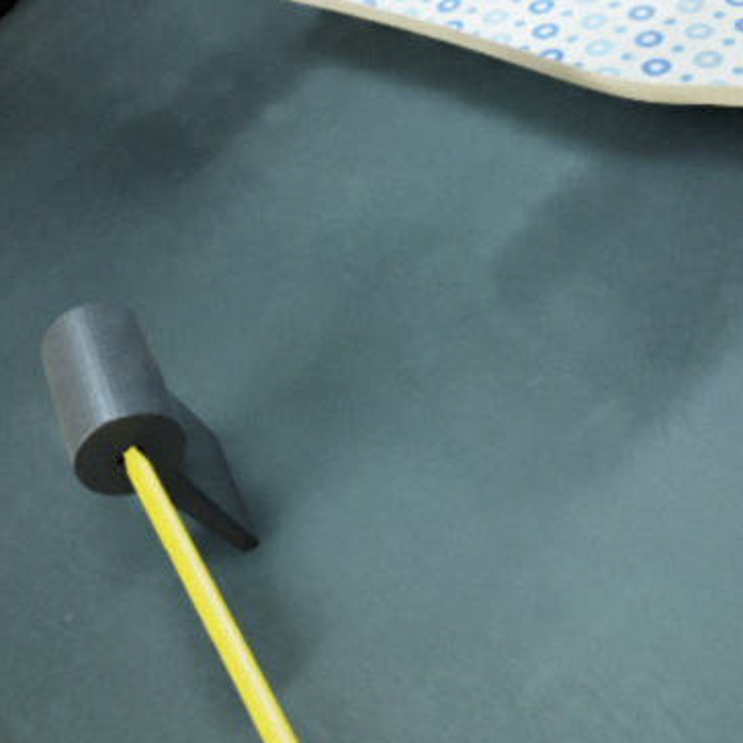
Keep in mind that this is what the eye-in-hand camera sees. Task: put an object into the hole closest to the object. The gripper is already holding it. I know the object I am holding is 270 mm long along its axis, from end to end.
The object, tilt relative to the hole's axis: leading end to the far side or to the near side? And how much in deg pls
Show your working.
Leading end at (128, 450)
50 mm back along its center line: (196, 579)
If it were straight, that would be at (176, 590)
The difference has a component of 3.0 px to the near side
At about 2.46 px/mm, that's 3.0 / 2.46 = 1.2 mm
Its tail end leans asin(1.2 / 50) = 1° that way, so its leading end points to the far side
=> far side, 1 degree

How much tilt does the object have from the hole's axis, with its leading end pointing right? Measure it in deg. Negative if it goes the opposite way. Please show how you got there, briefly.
Leading end at (128, 450)
50 mm back along its center line: (196, 579)
If it were straight, that would be at (176, 590)
The difference has a component of 22.9 px right
At about 4.21 px/mm, that's 22.9 / 4.21 = 5.4 mm
Its tail end leans asin(5.4 / 50) = 6° that way, so its leading end points left
=> -6

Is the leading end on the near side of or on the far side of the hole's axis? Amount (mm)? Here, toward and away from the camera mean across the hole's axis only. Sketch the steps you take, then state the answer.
Leading end at (128, 450), hole at (130, 456)
Gap along the axis ≈ 4.1 mm
Pushed straight in, it lands at (125, 440)
Its miss has a component of 16.8 px to the near side
Scale that way ≈ 2.52 px/mm
Offset = 16.8 / 2.52 = 6.7 mm
=> near side, 6.7 mm
